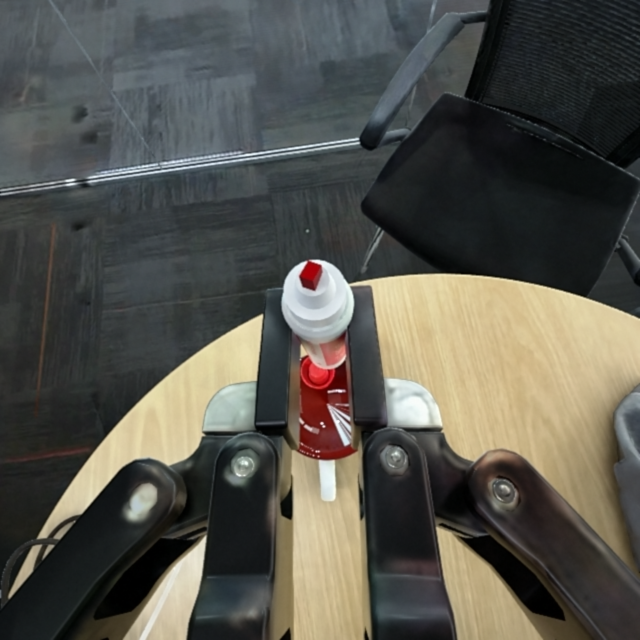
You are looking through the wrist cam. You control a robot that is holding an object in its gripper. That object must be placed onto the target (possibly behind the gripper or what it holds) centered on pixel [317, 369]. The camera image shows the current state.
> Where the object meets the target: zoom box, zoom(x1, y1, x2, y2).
zoom(300, 320, 400, 420)
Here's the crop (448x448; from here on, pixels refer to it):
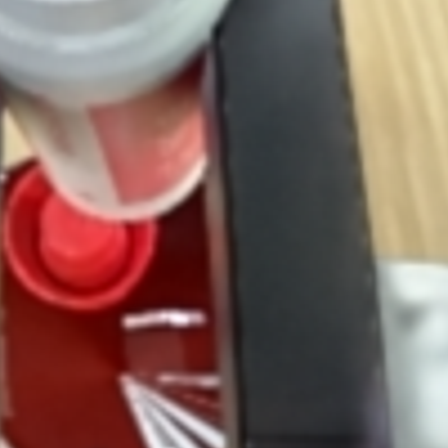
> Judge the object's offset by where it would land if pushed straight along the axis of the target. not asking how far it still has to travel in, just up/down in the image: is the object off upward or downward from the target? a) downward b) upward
b
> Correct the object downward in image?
Yes
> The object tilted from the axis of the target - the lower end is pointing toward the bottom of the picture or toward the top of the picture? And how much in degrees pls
up, 6°
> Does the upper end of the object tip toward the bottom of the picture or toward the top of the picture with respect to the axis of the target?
down
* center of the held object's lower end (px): (124, 133)
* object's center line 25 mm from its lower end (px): (116, 99)
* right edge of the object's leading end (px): (210, 132)
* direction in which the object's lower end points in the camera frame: [0.05, 0.20, 0.98]
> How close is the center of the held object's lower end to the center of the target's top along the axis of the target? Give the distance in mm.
Unclear from nearly end-on: roughly 10 to 31 mm. A look from the side would help.
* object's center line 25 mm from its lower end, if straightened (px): (116, 71)
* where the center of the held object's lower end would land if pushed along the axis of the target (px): (130, 185)
